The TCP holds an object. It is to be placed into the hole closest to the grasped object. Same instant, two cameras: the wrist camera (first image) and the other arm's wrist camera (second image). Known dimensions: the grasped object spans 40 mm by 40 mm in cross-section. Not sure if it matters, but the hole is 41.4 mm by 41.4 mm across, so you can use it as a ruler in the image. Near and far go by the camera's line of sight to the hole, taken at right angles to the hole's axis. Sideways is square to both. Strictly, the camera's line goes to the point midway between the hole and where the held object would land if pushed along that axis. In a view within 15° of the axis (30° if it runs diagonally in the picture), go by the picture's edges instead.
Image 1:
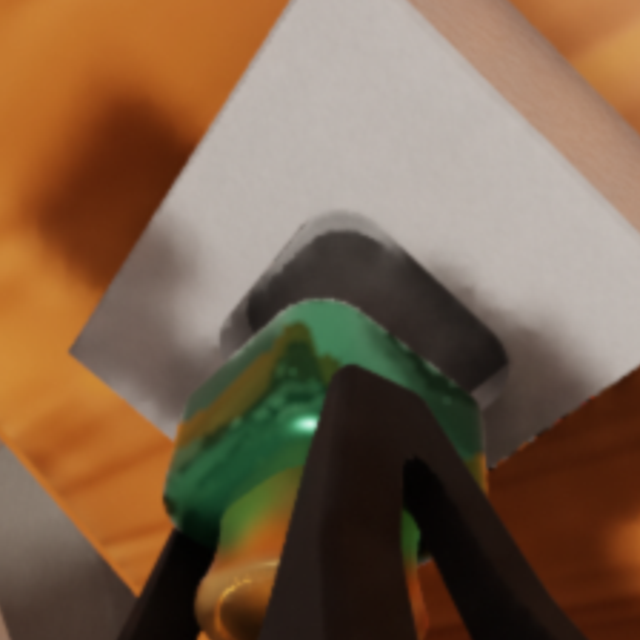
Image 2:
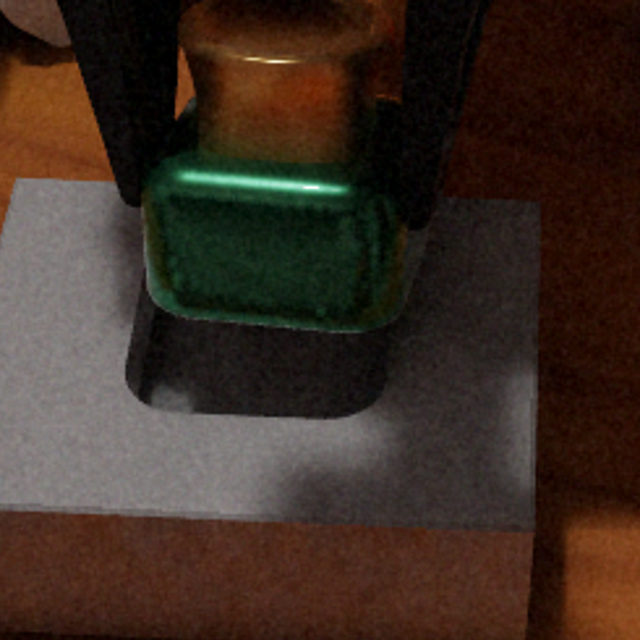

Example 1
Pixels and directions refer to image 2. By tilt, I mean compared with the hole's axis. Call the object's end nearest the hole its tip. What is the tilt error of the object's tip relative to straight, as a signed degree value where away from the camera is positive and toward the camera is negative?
-19°

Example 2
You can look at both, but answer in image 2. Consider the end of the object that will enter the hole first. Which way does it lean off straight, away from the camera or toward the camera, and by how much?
Toward the camera, 19°

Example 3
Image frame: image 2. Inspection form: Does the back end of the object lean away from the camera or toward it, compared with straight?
The back end leans 19° away from the camera.

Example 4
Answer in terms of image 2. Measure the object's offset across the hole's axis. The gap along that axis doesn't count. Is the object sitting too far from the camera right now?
Yes

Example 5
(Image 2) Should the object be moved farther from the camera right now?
No

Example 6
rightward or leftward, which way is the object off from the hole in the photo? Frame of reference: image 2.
rightward

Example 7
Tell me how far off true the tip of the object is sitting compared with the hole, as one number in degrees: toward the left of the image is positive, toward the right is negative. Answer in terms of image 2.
3°

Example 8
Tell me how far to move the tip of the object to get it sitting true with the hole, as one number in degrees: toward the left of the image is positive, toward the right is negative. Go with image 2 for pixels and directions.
-3°

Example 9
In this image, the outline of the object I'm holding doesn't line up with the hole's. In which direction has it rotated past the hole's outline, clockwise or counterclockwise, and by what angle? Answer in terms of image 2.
Clockwise, 6°.
